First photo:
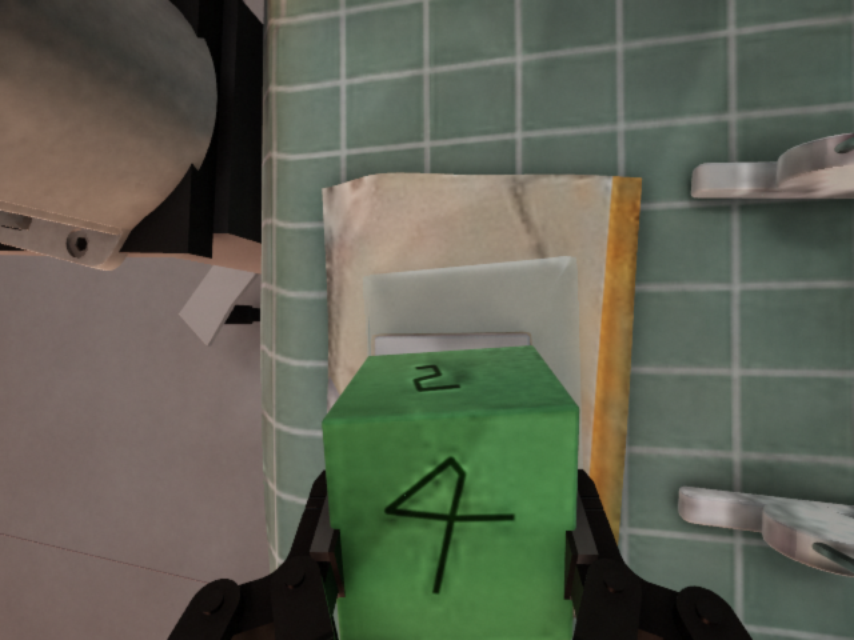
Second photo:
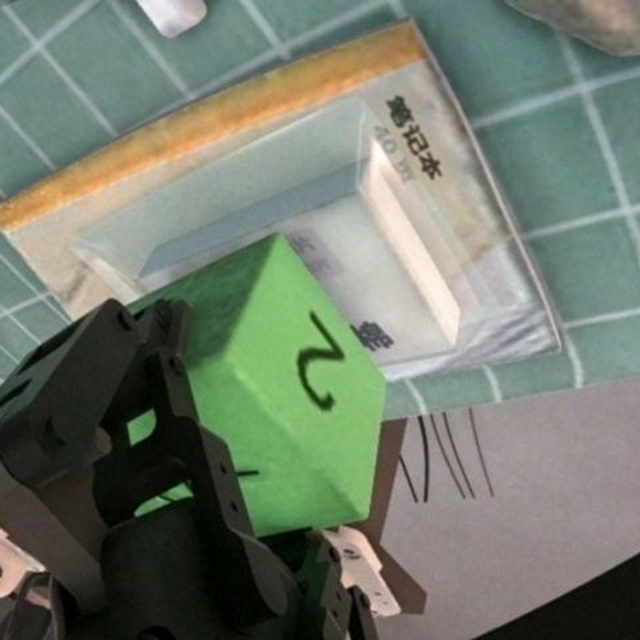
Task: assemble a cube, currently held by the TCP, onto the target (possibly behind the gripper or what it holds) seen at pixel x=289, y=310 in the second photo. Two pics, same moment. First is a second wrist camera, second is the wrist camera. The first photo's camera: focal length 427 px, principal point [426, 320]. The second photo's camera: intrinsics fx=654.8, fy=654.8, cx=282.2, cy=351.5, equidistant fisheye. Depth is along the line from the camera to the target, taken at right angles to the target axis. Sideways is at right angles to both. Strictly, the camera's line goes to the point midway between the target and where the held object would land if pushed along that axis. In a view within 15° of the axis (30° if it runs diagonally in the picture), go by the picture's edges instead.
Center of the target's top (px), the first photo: [451, 447]
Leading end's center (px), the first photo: [451, 433]
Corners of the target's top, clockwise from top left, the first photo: [364, 326], [538, 322], [546, 579], [370, 562]
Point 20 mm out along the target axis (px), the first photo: [443, 461]
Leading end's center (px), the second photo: [250, 342]
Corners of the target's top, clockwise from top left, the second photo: [120, 276], [361, 176], [475, 350], [242, 397]
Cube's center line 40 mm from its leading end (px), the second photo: [220, 419]
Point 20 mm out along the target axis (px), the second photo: [273, 352]
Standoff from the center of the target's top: 15.0 mm
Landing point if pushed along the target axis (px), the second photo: [263, 311]
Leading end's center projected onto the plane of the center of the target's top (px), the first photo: [456, 424]
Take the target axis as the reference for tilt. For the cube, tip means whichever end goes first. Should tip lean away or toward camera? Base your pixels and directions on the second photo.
toward
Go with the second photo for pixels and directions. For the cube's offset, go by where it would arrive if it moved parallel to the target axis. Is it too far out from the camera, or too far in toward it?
Too far out from the camera, 6.1 mm.
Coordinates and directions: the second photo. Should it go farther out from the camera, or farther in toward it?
Farther in toward the camera, 6.1 mm.
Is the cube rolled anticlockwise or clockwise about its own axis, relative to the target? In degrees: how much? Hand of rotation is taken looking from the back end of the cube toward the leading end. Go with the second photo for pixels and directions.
Clockwise, 1°
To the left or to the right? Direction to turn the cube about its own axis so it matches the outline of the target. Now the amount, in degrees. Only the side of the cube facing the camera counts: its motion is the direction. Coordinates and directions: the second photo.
Left, 1°
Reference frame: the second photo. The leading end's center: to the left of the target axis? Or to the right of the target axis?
Left
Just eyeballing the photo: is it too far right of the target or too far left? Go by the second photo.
It's too far left.
